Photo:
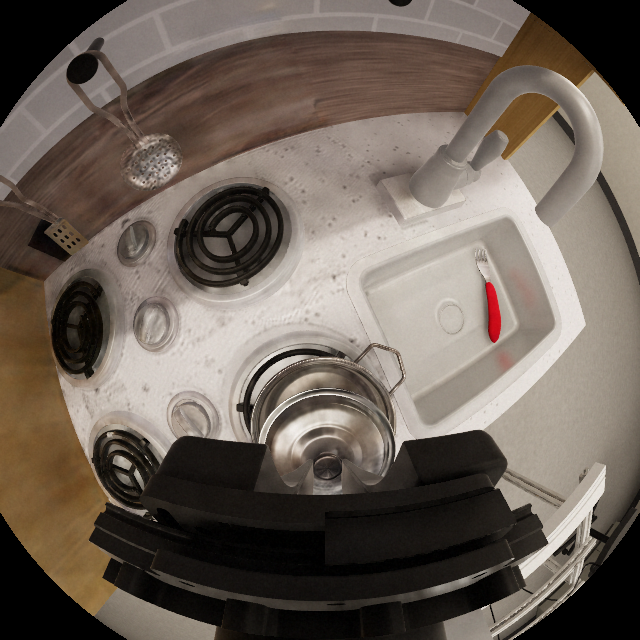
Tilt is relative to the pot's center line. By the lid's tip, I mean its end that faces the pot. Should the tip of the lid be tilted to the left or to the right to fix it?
The tip should be tilted to the left.
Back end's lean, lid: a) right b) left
b
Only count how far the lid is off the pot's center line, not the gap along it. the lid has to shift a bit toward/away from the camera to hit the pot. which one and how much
toward, 14.8 mm
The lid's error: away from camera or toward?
Away from the camera.
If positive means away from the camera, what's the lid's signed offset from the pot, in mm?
+14.8 mm
